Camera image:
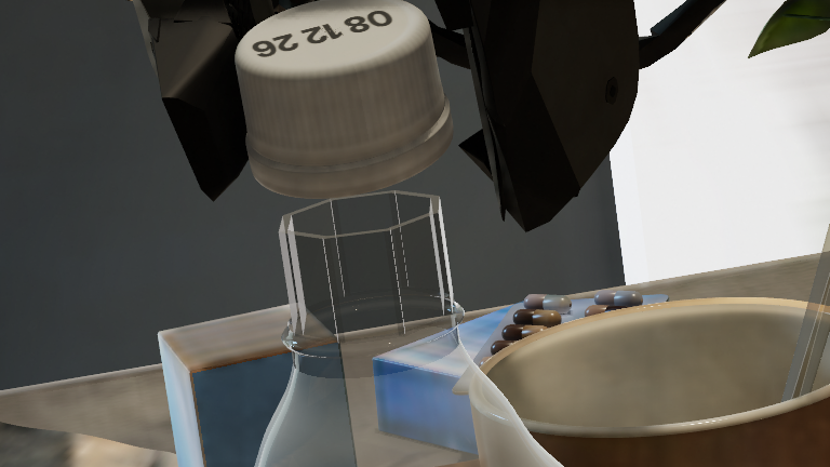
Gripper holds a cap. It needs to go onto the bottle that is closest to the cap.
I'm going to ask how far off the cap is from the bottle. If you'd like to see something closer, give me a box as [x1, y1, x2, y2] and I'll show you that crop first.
[170, 0, 500, 330]
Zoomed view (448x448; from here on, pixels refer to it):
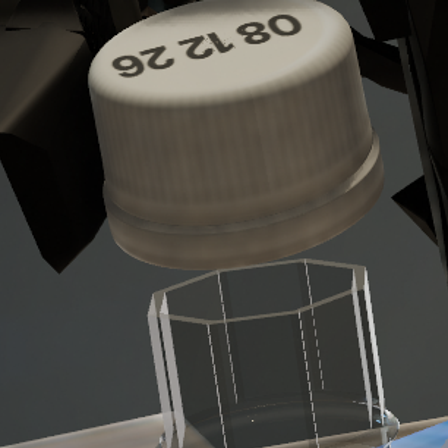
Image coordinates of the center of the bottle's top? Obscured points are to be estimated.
[257, 290]
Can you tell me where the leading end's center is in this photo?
[248, 210]
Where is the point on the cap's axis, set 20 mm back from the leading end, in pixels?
[218, 51]
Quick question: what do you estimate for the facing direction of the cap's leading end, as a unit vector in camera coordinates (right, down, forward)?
[0.16, 0.89, 0.44]
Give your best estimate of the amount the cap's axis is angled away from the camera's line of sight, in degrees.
66°
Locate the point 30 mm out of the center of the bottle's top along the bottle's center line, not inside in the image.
[220, 35]
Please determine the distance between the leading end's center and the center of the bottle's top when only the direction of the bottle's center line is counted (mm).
9.1 mm
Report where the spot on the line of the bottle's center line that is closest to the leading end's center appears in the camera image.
[246, 214]
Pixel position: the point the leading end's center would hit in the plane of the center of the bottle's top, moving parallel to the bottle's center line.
[259, 286]
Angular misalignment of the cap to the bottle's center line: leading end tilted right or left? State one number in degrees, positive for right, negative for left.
2
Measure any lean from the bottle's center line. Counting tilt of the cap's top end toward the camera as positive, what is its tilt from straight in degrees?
11°
